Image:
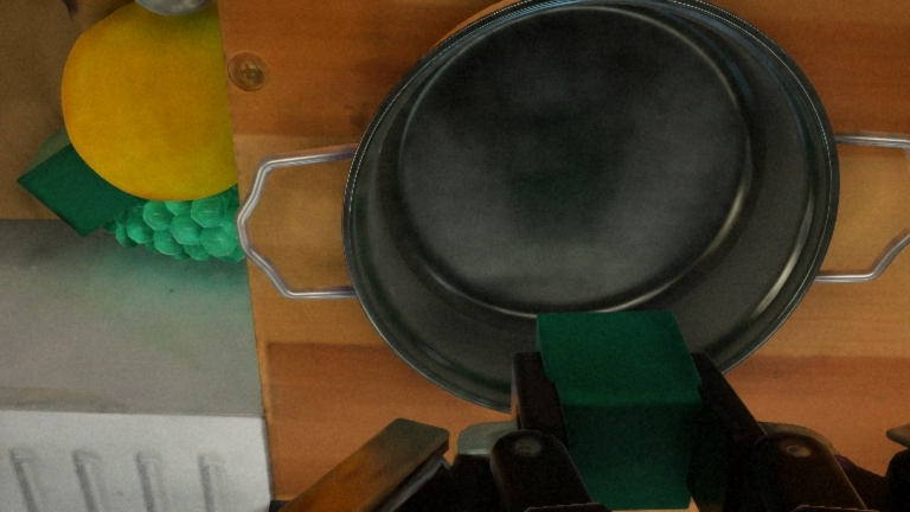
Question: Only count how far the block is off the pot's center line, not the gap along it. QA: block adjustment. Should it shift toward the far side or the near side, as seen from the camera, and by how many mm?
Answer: Near side, 31 mm

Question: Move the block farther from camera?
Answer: No

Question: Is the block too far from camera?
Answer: Yes
